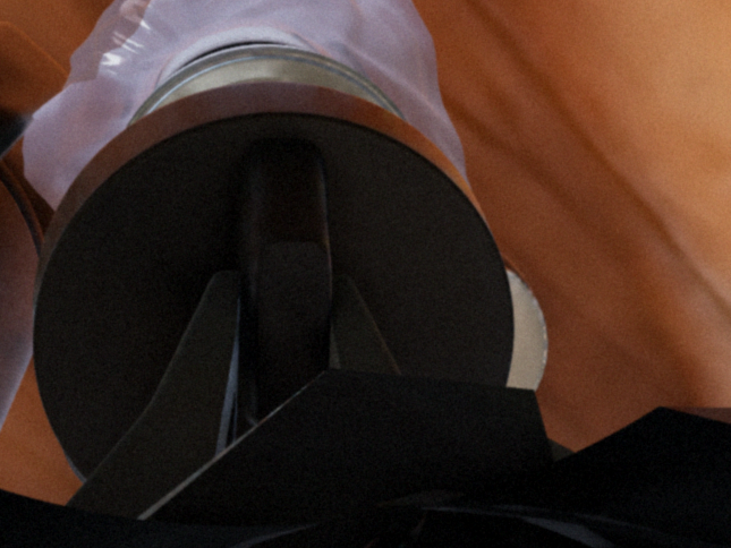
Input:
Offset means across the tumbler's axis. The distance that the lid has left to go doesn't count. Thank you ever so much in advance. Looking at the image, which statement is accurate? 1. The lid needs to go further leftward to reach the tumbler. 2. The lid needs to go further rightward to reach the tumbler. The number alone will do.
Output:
2
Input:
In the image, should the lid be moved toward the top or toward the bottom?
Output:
Top
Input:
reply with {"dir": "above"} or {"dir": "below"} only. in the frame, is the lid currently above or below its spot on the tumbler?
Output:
{"dir": "below"}
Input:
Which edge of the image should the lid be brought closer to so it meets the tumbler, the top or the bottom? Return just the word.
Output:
top
